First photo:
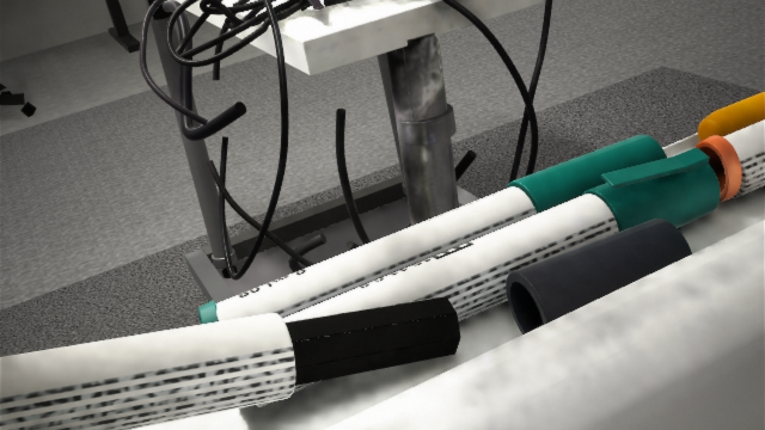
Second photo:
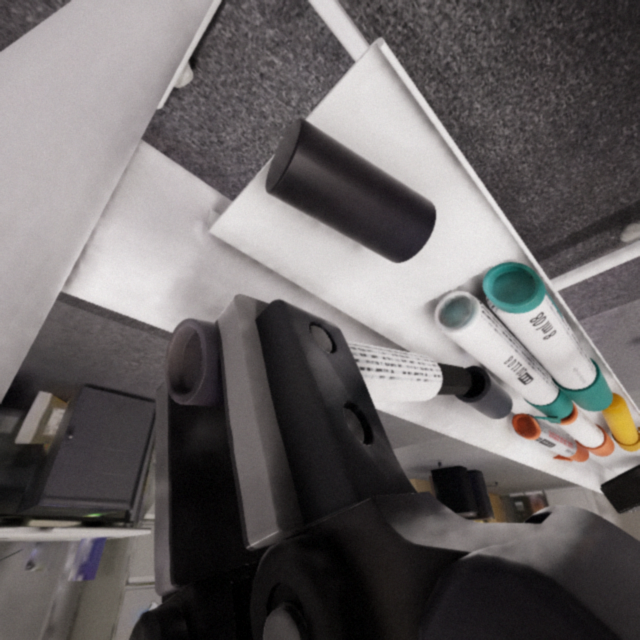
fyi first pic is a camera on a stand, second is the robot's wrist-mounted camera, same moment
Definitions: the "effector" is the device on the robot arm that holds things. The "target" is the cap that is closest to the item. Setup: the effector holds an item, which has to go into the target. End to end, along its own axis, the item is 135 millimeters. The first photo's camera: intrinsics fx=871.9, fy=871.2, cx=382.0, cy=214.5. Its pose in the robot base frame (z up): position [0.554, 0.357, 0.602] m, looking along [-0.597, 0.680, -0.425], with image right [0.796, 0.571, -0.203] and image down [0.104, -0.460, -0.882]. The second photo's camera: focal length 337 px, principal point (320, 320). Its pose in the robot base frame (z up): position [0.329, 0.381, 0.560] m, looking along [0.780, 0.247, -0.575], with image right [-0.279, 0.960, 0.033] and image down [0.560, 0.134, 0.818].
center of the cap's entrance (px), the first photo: (528, 311)
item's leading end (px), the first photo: (445, 325)
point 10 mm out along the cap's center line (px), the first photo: (490, 327)
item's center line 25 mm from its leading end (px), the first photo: (342, 344)
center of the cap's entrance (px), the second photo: (470, 383)
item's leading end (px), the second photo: (457, 380)
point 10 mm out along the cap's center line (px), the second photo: (462, 377)
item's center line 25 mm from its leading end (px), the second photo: (435, 378)
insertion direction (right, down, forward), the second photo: [0.65, 0.42, 0.63]
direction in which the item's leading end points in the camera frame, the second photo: [0.67, 0.16, 0.72]
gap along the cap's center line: 20.5 mm
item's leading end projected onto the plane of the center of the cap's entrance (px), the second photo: (473, 392)
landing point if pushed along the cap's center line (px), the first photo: (525, 293)
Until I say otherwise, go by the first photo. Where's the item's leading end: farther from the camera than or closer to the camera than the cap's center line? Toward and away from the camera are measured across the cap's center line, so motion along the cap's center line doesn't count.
closer
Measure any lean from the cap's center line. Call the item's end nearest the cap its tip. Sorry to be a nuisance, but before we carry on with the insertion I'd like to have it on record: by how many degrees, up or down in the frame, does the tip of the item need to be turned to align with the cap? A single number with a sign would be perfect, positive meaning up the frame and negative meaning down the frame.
+10°
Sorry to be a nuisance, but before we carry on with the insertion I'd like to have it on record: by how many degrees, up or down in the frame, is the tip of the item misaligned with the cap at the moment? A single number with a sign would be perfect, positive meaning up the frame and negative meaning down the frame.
-10°
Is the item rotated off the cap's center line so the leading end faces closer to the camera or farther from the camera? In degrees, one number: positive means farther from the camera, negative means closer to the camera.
12
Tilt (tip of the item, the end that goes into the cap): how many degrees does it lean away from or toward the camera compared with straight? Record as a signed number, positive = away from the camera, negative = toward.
12°
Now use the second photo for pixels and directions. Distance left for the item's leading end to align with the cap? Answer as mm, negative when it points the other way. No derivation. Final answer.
0.3
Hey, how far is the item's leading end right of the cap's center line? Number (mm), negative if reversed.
0.3
